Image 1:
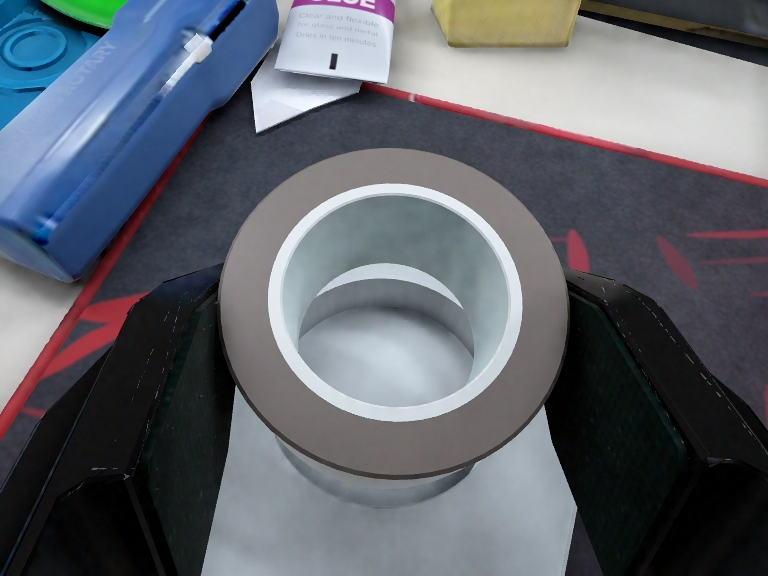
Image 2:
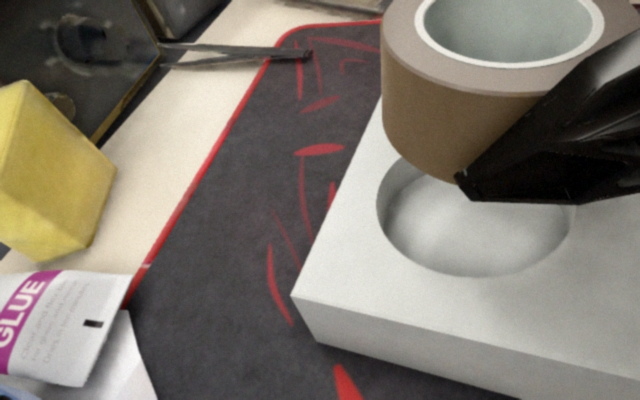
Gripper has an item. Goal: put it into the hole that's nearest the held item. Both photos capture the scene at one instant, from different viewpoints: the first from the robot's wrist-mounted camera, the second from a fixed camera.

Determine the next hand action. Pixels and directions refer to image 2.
Swing the item's top 7° left, pivoting on its lower end. Shift the item 4.0 mm left. Then slide it straight in.
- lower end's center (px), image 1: (386, 343)
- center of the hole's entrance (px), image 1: (384, 381)
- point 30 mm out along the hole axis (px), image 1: (393, 323)
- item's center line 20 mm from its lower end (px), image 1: (394, 304)
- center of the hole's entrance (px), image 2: (469, 195)
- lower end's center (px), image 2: (486, 115)
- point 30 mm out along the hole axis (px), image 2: (468, 115)
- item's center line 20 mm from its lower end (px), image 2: (500, 38)
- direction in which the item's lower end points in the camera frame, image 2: [0.12, 0.65, 0.75]
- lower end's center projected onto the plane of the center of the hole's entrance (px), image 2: (484, 197)
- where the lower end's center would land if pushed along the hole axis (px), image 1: (379, 397)
